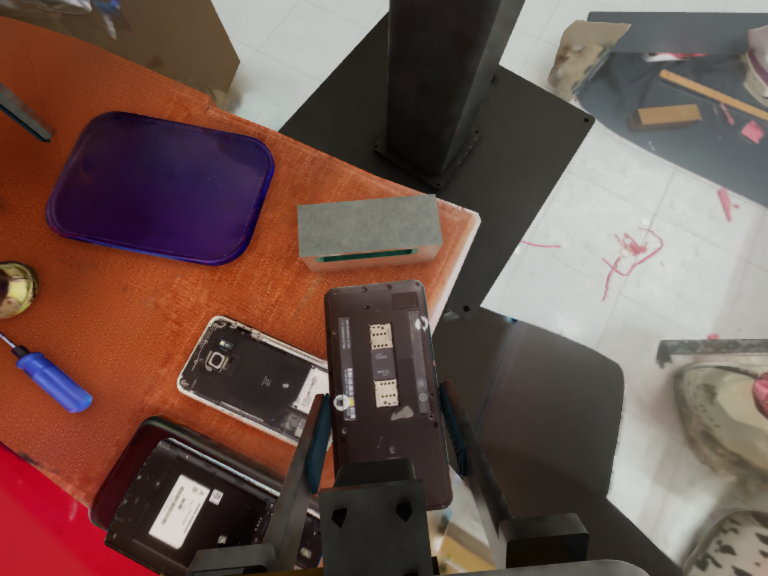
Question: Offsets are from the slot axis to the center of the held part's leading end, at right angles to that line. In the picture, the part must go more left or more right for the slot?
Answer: More left

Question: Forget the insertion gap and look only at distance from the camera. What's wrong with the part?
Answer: Too close to the camera.

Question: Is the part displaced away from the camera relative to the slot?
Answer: No
